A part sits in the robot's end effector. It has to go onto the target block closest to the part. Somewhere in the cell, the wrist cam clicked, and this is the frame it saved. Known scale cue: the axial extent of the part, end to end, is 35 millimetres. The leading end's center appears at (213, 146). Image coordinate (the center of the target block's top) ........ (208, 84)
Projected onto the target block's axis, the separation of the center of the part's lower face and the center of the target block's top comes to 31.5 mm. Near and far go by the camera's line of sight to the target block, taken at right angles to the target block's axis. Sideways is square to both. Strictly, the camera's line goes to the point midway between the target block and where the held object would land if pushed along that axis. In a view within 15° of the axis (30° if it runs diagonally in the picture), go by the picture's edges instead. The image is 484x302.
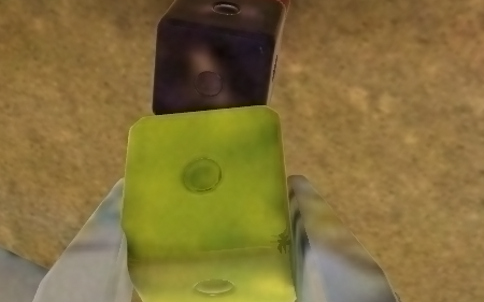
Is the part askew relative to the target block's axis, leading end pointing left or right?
Left

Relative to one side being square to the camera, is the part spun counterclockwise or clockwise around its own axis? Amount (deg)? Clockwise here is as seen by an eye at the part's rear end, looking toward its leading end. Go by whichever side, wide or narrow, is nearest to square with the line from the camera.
Counterclockwise, 7.6 deg

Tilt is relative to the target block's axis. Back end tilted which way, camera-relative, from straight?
Away from the camera.

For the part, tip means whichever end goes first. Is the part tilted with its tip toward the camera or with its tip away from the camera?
It's tilted 18.7° with its tip toward the camera.

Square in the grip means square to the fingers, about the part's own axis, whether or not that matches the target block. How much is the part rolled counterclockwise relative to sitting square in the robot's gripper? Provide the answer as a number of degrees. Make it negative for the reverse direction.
8.8

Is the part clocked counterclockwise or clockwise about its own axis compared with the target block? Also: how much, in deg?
Counterclockwise, 10.6 deg

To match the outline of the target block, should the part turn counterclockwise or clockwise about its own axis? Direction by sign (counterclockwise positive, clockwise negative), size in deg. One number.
-10.6
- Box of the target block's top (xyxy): [150, 23, 271, 142]
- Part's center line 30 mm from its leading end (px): (214, 263)
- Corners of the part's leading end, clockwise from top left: (129, 113), (276, 99), (285, 174), (159, 186)
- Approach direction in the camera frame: [0.16, -0.37, 0.91]
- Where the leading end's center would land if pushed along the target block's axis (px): (236, 86)
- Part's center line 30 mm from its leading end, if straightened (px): (182, 226)
